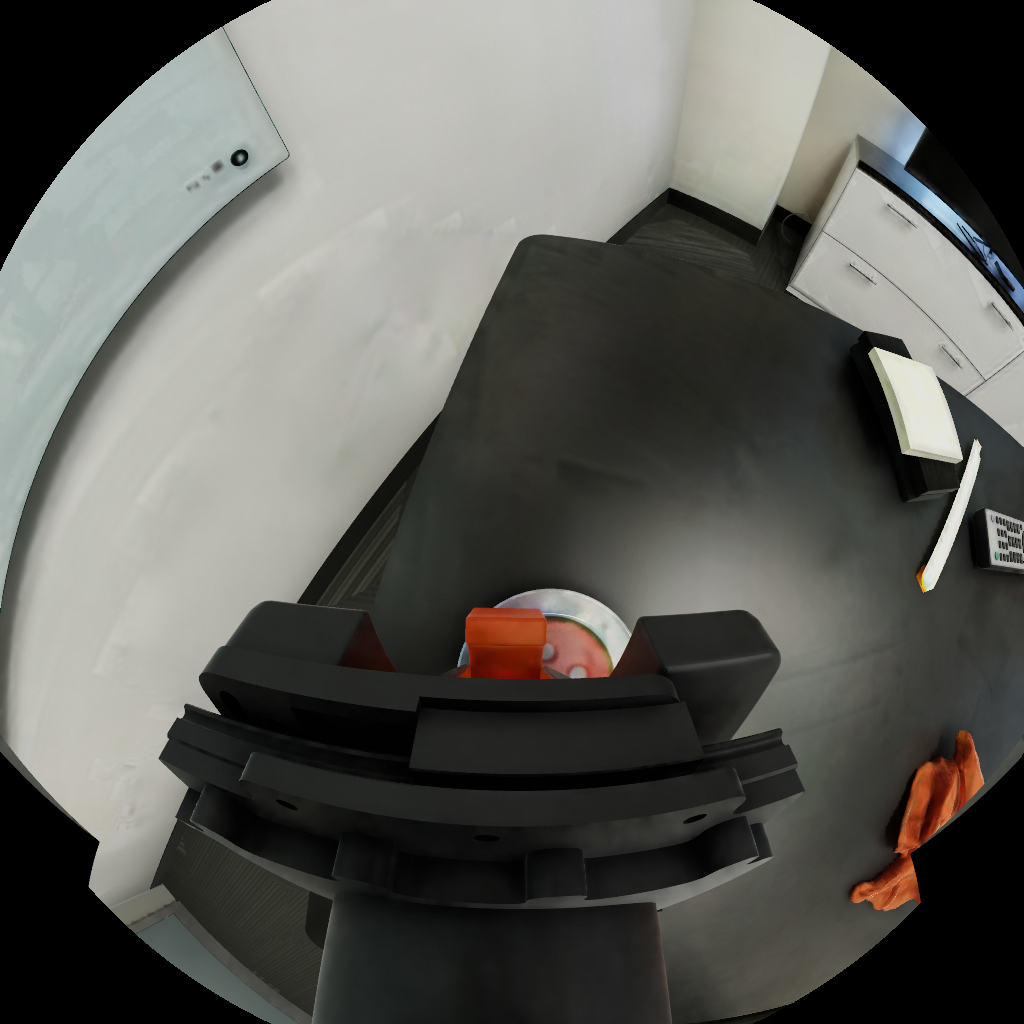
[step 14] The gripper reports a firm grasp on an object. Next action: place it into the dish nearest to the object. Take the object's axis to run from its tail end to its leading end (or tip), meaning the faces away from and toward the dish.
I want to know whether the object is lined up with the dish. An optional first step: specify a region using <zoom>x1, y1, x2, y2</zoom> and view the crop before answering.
<zoom>330, 360, 770, 800</zoom>
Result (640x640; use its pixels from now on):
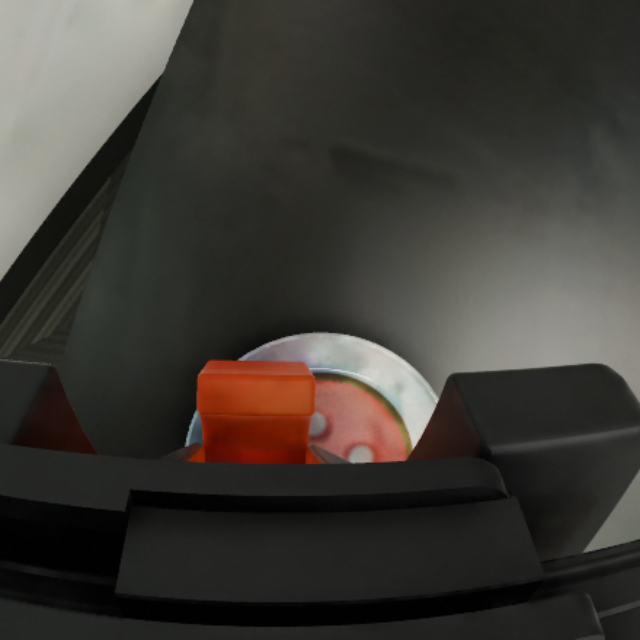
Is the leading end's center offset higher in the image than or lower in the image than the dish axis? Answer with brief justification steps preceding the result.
Leading end at [255, 457], dish at [319, 468]
Gap along the axis ≈ 7.2 mm
Pushed straight in, it lands at [258, 453]
Its miss has a component of 14.7 px up in the image
Scale that way ≈ 3.03 px/mm
Offset = 14.7 / 3.03 = 4.9 mm
Final answer: Higher
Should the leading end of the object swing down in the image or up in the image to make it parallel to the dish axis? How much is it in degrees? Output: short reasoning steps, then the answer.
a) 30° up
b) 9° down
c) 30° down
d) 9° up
Leading end at [255, 457]
10 mm back along its center line: [255, 466]
If it were straight, that would be at [251, 461]
The difference has a component of 5.0 px down in the image
At about 3.32 px/mm, that's 5.0 / 3.32 = 1.5 mm
Its tail end leans asin(1.5 / 10) = 9° that way, so its leading end points up in the image
Final answer: b
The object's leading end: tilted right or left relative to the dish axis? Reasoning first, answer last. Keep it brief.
Leading end at [255, 457]
10 mm back along its center line: [255, 466]
If it were straight, that would be at [251, 461]
The difference has a component of 4.0 px right
At about 3.44 px/mm, that's 4.0 / 3.44 = 1.2 mm
Its tail end leans asin(1.2 / 10) = 7° that way, so its leading end points left
Final answer: Left
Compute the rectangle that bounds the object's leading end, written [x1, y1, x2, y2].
[207, 359, 306, 544]
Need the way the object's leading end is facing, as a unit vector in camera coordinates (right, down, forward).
[-0.01, 0.12, 0.99]
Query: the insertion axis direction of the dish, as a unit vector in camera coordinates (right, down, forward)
[0.11, 0.26, 0.96]
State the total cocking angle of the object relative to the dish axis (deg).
11
